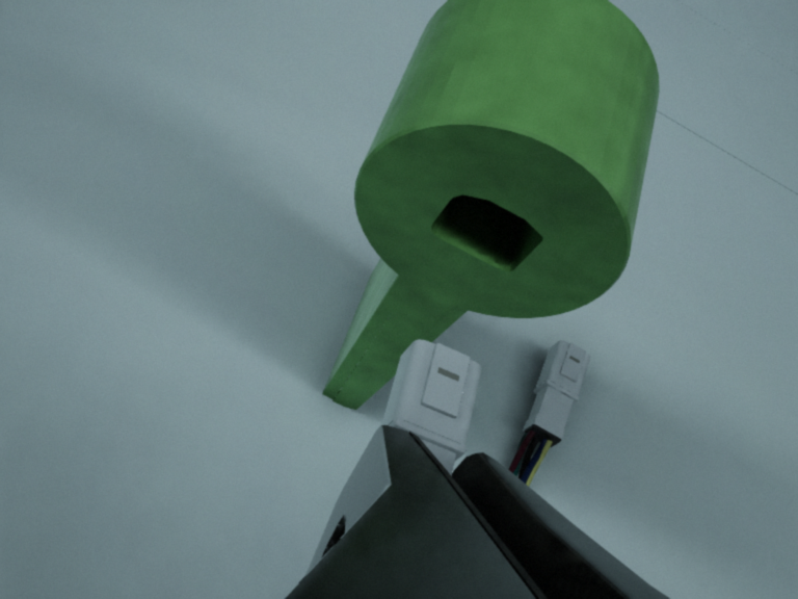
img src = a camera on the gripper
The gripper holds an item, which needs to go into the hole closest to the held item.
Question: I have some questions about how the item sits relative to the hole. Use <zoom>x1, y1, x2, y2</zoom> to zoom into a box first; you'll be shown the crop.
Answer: <zoom>220, 170, 630, 580</zoom>
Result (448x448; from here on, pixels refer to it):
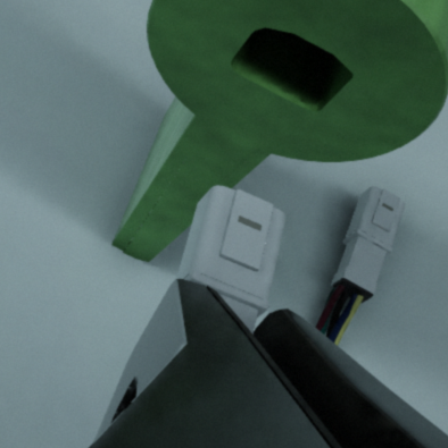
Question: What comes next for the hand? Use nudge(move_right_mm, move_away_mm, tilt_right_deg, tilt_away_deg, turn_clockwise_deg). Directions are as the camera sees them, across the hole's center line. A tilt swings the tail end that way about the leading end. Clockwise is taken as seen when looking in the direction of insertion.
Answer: nudge(0.4, 2.0, -1, 0, 0)
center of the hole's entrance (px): (291,68)
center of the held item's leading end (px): (243,208)
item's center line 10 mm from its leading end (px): (223,272)
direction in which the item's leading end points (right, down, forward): [0.27, -0.77, 0.57]
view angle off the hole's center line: 49°
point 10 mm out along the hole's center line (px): (275,118)
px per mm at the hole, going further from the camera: 4.4
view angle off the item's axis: 58°
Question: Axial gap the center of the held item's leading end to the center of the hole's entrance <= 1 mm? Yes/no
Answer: no
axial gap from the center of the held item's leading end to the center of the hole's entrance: 27.4 mm
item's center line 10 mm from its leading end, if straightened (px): (222,272)
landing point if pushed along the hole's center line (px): (291,59)
